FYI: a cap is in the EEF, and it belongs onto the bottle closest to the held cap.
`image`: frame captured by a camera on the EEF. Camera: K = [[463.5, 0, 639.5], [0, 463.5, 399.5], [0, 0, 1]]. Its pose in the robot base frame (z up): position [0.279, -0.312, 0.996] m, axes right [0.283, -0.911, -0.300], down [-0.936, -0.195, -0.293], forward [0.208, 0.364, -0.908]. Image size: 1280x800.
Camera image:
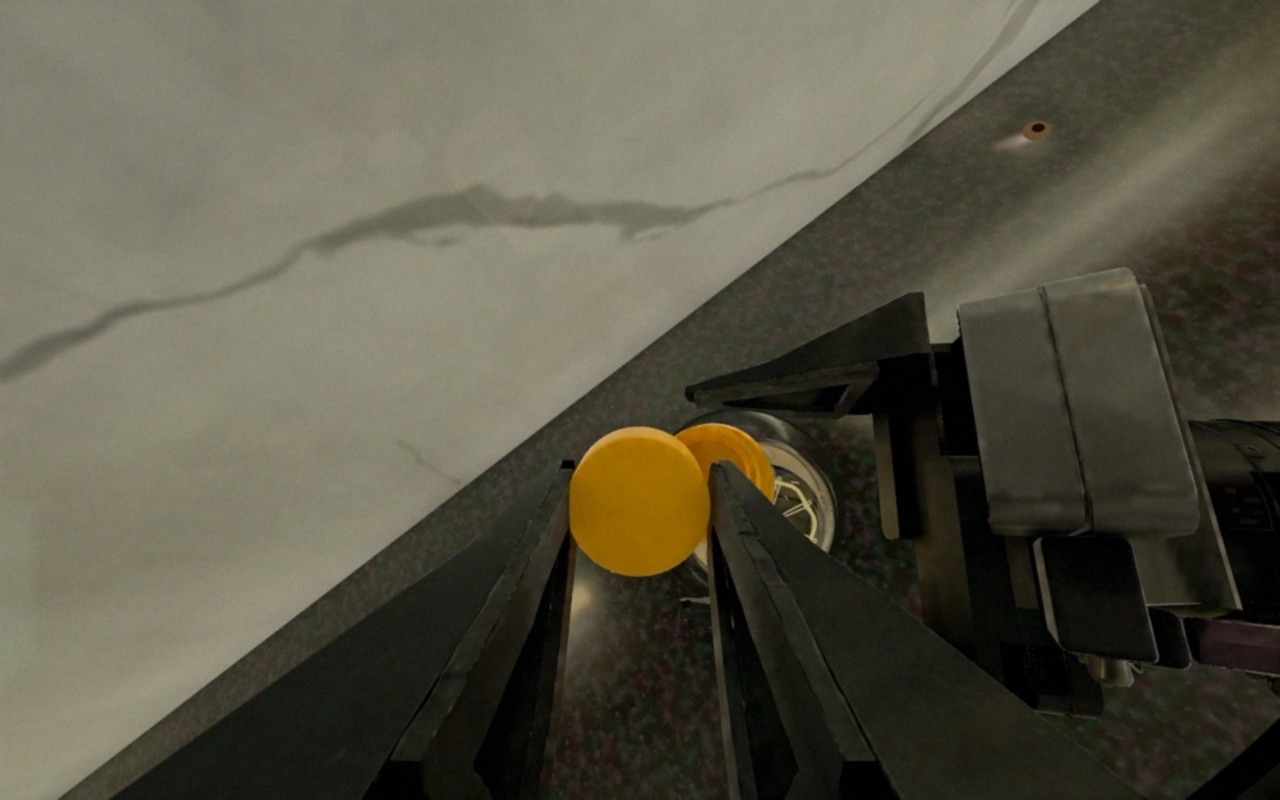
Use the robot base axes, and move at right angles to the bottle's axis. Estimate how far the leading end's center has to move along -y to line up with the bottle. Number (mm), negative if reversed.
10.5
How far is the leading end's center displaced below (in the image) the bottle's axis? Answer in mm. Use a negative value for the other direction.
4.9
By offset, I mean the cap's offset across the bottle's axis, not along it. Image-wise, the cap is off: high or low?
Low
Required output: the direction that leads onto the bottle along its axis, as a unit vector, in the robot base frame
[0.00, 0.00, -1.00]
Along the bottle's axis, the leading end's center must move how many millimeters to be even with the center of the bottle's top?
Unclear from nearly end-on: roughly 10 to 22 mm. A look from the side would help.
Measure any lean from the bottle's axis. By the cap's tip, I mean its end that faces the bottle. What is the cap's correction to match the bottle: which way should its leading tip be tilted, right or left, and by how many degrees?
Right, 15 degrees
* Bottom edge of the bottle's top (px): x=705, y=528
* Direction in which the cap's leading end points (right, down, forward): [0.01, -0.07, 1.00]
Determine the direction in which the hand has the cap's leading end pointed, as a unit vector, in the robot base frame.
[0.28, 0.36, -0.89]
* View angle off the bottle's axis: 13°
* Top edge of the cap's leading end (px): x=638, y=426
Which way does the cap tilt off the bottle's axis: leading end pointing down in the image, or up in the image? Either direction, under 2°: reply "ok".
Up
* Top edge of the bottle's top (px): x=701, y=424
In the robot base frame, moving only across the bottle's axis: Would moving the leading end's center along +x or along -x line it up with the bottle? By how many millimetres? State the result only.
8.4 mm +x
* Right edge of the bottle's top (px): x=756, y=472
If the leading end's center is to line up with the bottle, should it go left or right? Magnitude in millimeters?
12.6 mm right
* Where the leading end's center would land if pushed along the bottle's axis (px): x=654, y=496
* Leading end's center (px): x=638, y=491
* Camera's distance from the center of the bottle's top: 11.5 cm
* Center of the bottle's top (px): x=703, y=474
